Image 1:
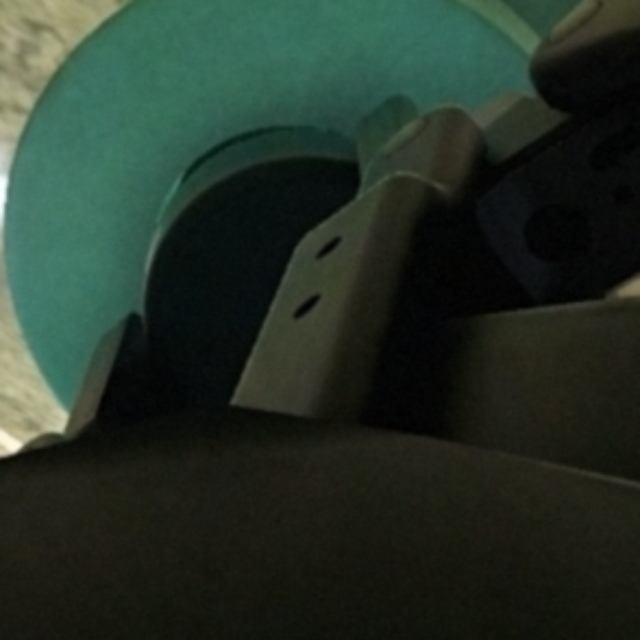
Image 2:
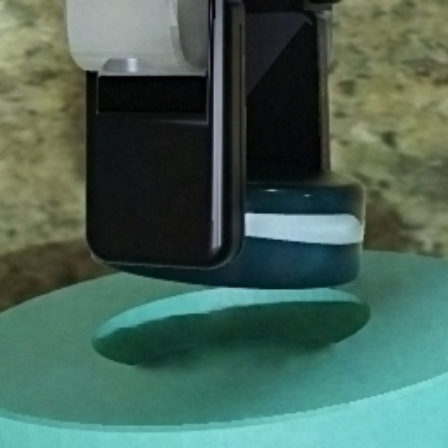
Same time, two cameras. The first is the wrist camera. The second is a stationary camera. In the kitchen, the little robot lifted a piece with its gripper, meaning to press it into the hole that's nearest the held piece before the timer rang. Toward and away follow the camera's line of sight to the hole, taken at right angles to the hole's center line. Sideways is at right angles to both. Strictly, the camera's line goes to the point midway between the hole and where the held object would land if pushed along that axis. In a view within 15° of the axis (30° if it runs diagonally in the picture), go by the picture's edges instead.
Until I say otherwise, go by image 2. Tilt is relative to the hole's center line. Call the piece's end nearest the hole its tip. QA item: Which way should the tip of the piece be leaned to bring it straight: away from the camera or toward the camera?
The tip should be leaned 5° away from the camera.
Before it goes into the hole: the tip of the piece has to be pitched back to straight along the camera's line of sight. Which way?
Away from the lens
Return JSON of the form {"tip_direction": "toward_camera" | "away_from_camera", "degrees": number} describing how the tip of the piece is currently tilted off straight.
{"tip_direction": "toward_camera", "degrees": 5}
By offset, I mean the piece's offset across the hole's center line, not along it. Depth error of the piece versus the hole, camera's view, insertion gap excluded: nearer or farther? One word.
farther
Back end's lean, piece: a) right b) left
a
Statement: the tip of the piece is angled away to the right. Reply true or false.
false
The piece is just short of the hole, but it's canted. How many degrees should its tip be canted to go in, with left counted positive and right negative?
-11°
